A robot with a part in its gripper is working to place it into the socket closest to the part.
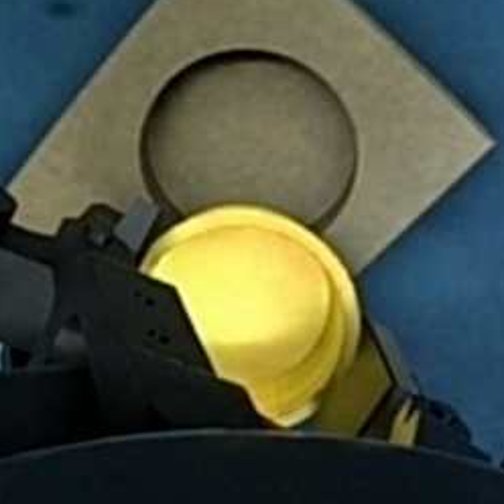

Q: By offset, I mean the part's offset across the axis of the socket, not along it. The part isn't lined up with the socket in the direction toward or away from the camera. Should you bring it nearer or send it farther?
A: Nearer
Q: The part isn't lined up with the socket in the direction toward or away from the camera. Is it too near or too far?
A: Too far
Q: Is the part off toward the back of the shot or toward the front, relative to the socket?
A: Toward the back
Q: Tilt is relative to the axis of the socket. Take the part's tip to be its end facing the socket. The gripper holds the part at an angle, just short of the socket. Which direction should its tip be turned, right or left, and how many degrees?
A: Right, 2.4 degrees
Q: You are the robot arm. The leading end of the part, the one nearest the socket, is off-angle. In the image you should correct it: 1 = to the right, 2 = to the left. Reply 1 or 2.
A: 1
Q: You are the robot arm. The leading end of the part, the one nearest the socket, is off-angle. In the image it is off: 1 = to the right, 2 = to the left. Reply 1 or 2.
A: 2
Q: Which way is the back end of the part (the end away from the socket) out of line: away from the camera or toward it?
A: Toward it
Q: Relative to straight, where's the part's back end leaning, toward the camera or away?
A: It's leaning toward the camera.
